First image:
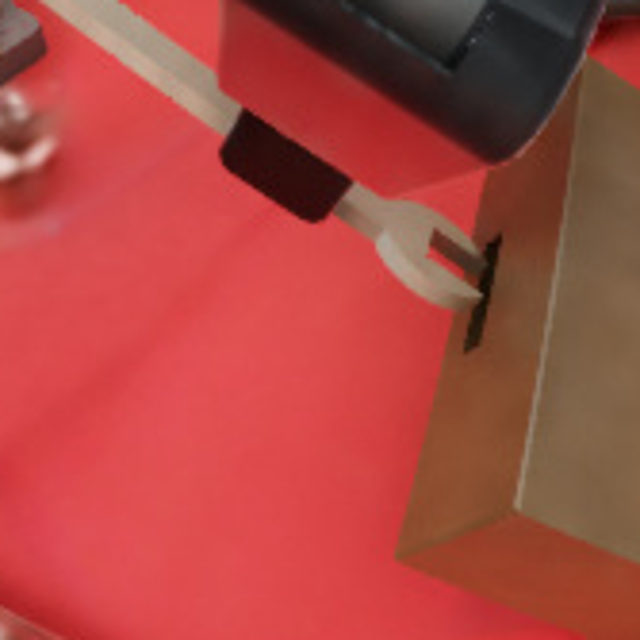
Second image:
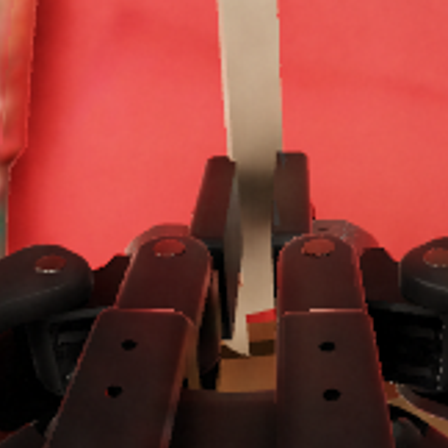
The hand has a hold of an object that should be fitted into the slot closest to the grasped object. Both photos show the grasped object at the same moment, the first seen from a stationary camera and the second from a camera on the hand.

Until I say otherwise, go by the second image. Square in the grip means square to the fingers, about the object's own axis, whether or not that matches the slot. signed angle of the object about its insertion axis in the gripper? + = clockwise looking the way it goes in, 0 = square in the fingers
-22°

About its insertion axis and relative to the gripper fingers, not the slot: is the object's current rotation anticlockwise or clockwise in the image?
anticlockwise

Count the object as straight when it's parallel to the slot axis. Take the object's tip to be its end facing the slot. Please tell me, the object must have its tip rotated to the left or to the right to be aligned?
To the right.

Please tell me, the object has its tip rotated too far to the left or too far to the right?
Too far to the left.

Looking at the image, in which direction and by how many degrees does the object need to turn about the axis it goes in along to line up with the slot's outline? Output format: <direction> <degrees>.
clockwise 22

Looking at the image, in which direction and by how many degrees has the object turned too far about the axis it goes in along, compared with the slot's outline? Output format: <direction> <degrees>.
counterclockwise 22
